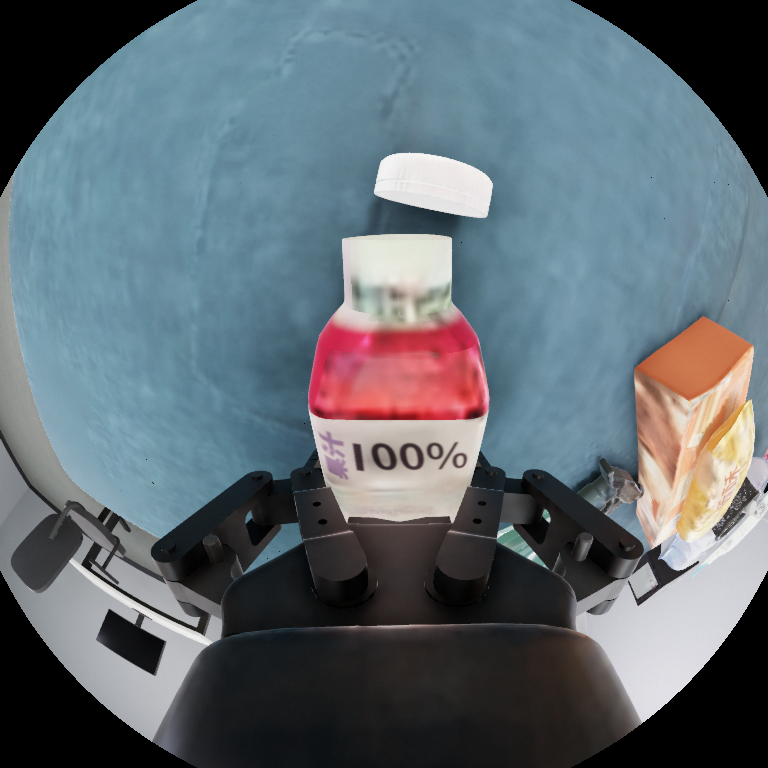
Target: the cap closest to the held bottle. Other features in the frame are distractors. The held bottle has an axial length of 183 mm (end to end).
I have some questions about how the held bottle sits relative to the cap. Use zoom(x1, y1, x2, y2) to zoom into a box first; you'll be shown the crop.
zoom(190, 140, 610, 560)
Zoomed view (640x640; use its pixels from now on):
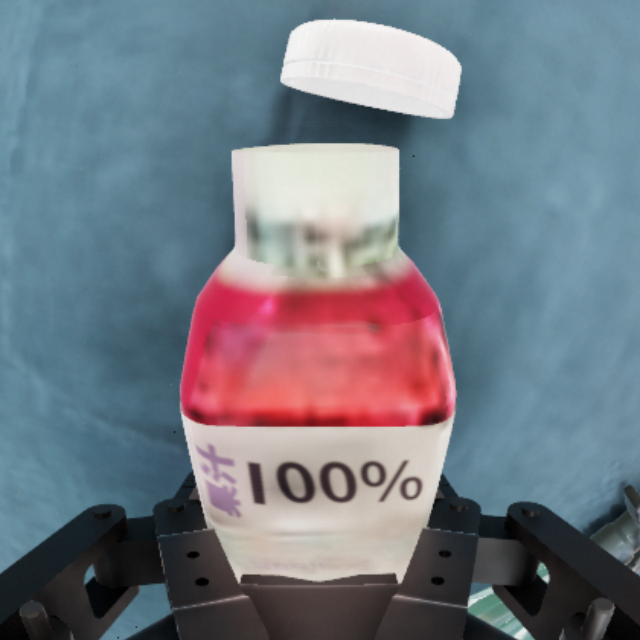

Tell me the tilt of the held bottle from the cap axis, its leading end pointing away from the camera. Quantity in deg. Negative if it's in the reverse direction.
-4.3

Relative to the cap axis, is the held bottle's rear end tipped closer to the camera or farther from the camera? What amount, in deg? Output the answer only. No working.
farther, 4.3 degrees

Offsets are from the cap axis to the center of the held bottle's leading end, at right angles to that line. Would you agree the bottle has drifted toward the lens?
Yes

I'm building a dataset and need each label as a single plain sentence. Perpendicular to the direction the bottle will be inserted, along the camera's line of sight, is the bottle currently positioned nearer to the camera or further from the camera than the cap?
It is positioned nearer to the camera.

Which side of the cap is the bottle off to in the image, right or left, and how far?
Left, 8.6 mm

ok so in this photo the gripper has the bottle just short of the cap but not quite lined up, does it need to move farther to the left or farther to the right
farther to the right

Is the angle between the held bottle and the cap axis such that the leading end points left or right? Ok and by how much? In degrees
left, 11.3 degrees

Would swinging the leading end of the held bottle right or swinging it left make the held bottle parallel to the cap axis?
right

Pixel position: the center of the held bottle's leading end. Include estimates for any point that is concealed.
(315, 145)

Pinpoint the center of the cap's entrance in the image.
(366, 96)

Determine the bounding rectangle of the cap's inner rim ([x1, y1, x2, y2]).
[290, 77, 443, 116]

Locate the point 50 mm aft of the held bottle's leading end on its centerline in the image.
(316, 359)

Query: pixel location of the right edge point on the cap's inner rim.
(442, 115)

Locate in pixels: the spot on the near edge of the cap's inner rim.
(372, 86)

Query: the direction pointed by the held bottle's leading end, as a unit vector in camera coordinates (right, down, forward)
[-0.02, -0.84, -0.54]

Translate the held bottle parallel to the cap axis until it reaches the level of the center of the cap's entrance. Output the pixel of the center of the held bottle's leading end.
(328, 80)
